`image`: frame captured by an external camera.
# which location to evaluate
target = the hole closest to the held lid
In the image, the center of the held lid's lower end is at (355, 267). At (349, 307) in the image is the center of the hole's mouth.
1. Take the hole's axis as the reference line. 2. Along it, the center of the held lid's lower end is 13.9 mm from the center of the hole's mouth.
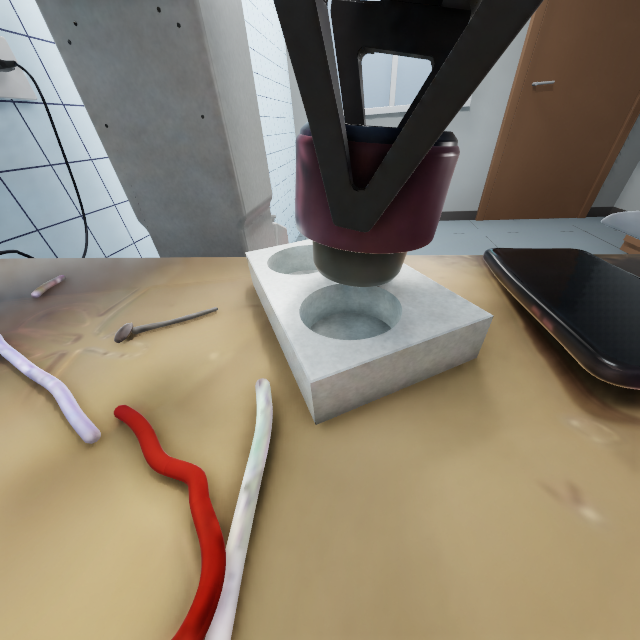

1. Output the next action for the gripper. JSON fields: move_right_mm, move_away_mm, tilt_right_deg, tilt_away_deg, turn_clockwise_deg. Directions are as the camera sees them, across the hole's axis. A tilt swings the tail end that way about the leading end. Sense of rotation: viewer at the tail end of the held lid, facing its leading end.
{"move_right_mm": -3.0, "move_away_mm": -19.5, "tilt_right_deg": -7, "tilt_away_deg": 1, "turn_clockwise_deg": 0}
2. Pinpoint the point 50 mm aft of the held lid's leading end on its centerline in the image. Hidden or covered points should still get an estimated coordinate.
(371, 167)
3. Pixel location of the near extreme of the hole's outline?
(348, 340)
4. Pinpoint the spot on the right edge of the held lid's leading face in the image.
(396, 271)
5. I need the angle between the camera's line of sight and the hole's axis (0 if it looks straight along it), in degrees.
56°
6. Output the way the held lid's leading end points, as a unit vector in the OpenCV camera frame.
[-0.06, 0.79, 0.61]
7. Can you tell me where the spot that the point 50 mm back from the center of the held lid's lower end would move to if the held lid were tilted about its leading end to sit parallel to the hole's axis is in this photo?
(357, 167)
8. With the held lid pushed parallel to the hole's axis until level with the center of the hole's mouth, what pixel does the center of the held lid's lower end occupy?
(355, 289)
